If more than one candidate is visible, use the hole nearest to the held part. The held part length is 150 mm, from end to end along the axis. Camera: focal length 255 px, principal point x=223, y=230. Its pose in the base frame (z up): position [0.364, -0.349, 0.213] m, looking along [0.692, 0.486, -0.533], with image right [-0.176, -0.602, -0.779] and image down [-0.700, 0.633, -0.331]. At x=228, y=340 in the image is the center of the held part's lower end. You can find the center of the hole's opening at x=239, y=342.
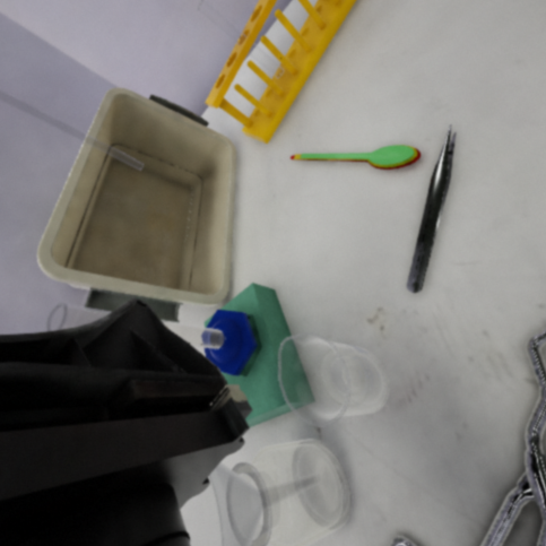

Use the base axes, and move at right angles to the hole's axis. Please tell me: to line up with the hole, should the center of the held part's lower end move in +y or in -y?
+y
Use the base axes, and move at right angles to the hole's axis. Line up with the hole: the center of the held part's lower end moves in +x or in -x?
+x
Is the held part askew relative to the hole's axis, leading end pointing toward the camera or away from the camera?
Away
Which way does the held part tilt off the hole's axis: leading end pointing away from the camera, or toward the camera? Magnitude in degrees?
Away, 16 deg
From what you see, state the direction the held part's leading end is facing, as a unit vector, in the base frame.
[0.13, 0.24, -0.96]
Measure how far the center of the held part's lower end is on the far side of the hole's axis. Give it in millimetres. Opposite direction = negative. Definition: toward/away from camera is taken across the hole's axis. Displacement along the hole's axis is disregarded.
-6.3
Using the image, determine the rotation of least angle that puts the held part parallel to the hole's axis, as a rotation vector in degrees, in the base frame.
[-14, 8, 0]
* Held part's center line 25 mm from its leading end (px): x=212, y=338
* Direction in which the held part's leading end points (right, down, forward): [0.58, 0.38, 0.72]
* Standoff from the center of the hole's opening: 18.2 mm
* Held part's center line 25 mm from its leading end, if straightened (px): x=206, y=337
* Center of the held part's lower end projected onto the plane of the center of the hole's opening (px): x=243, y=342
